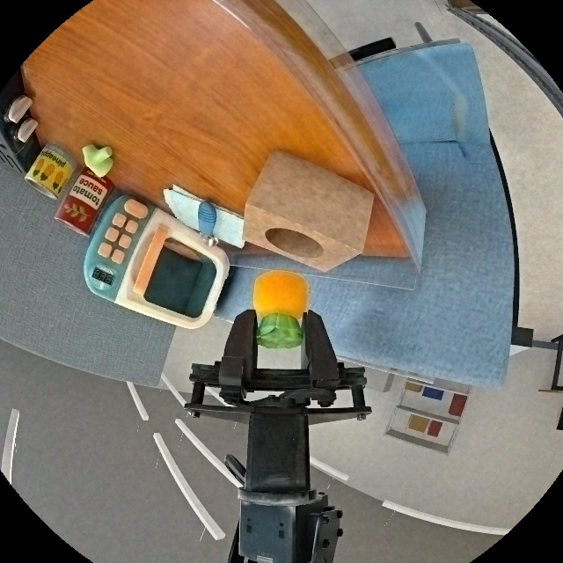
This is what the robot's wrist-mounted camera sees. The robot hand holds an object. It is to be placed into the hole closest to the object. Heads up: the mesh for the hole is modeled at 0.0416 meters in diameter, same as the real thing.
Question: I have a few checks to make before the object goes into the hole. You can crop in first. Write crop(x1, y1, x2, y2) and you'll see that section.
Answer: crop(170, 200, 370, 400)
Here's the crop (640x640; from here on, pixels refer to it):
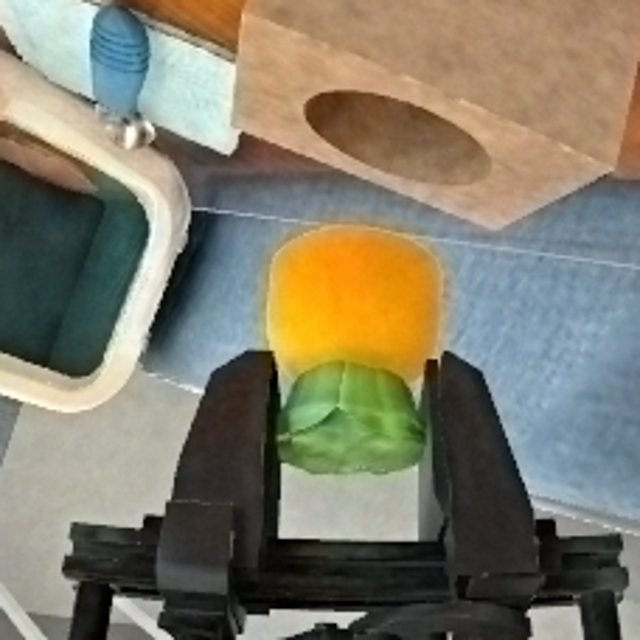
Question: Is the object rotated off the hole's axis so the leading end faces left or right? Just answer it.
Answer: Left
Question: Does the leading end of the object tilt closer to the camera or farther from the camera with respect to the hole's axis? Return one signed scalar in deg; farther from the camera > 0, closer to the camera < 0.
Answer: 19
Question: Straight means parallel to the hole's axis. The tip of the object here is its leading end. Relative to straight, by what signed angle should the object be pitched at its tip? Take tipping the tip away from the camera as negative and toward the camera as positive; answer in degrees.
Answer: +19°
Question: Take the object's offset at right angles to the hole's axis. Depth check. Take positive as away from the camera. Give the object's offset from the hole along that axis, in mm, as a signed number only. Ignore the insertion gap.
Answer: +12.7
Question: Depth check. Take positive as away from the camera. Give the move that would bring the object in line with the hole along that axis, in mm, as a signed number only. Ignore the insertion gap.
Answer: -12.7
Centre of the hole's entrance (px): [396, 142]
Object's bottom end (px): [357, 268]
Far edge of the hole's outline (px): [386, 172]
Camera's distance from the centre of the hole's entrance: 15.7 cm
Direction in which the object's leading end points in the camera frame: [0.05, -0.87, 0.50]
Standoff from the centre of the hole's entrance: 25.8 mm
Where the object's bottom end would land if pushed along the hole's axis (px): [393, 163]
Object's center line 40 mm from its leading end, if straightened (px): [295, 443]
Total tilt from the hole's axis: 23 deg
